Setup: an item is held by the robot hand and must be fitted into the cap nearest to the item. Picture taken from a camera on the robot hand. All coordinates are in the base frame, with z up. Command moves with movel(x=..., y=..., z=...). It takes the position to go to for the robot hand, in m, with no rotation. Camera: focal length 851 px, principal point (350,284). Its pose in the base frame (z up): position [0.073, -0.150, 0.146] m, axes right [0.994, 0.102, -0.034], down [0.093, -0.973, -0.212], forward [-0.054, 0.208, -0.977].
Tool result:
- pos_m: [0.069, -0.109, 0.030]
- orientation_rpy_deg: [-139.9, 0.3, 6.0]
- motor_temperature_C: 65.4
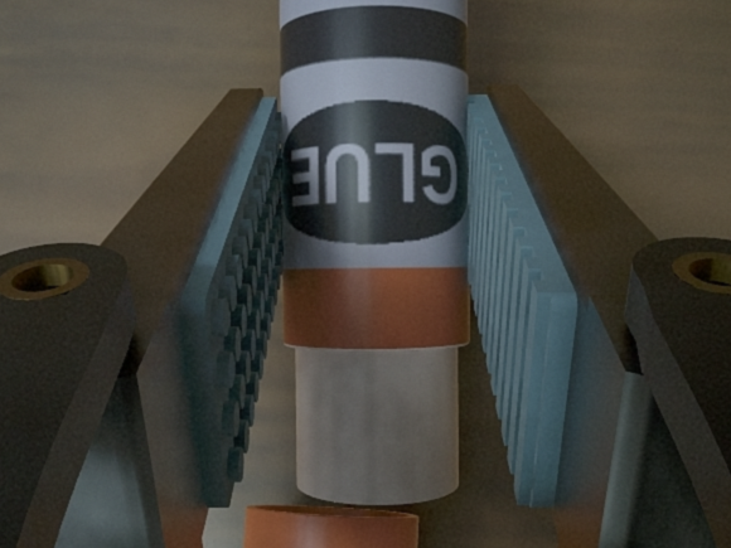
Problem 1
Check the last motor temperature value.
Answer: 65.4 C

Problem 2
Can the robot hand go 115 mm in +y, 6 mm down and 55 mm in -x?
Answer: movel(x=0.014, y=0.006, z=0.024)
